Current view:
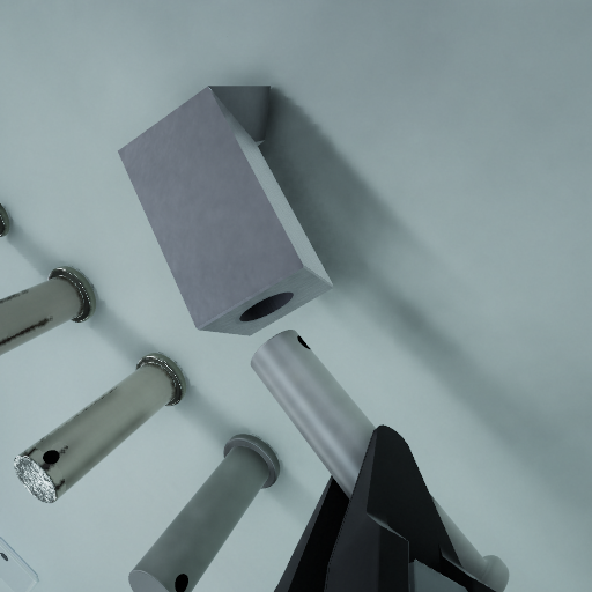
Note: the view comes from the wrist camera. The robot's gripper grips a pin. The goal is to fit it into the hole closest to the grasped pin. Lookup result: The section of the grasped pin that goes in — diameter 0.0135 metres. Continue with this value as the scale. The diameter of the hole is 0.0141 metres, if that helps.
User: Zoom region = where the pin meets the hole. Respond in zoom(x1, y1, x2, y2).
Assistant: zoom(170, 240, 450, 520)
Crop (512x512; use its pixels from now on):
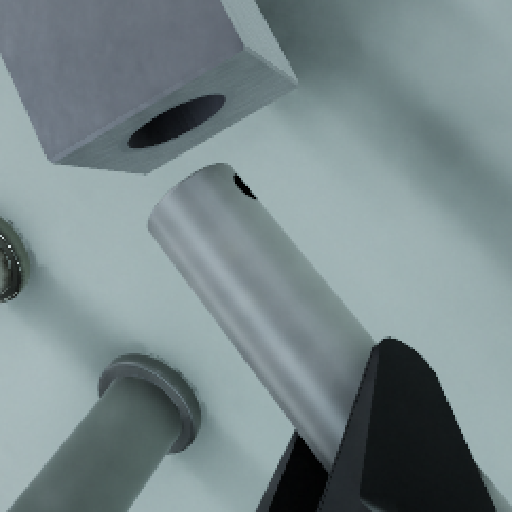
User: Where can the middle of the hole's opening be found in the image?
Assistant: [177, 122]
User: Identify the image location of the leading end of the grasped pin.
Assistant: [188, 197]
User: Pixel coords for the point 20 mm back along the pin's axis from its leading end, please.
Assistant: [285, 319]
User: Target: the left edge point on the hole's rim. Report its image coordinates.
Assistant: [128, 146]
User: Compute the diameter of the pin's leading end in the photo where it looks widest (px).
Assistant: 104
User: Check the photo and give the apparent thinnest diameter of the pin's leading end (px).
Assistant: 35
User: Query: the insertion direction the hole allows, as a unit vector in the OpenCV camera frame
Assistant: [-0.44, -0.86, 0.25]
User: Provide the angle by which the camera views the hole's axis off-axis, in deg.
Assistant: 75
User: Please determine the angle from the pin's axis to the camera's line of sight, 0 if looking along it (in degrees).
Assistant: 70
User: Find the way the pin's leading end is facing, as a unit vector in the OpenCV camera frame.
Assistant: [-0.60, -0.70, 0.39]
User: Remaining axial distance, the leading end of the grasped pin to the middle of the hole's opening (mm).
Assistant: 9.1 mm
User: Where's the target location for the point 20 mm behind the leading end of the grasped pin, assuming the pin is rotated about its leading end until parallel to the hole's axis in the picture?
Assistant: [258, 340]
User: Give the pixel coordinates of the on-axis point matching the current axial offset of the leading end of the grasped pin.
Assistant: [207, 183]
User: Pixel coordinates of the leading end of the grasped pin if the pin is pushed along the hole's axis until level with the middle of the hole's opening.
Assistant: [159, 136]
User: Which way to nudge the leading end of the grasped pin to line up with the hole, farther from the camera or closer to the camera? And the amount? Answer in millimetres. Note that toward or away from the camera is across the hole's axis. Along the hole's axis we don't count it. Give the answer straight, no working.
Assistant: 2.5 mm closer
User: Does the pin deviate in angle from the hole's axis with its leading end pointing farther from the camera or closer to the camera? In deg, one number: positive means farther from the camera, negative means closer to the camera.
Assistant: 10
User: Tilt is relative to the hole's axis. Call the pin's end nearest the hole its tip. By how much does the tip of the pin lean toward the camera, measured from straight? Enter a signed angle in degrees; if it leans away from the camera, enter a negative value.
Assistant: -10°
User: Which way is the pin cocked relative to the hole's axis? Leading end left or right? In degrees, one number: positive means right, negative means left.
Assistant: -12
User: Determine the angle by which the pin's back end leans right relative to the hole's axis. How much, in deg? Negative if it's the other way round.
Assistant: 12
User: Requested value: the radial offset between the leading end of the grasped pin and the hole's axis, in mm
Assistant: 3.8
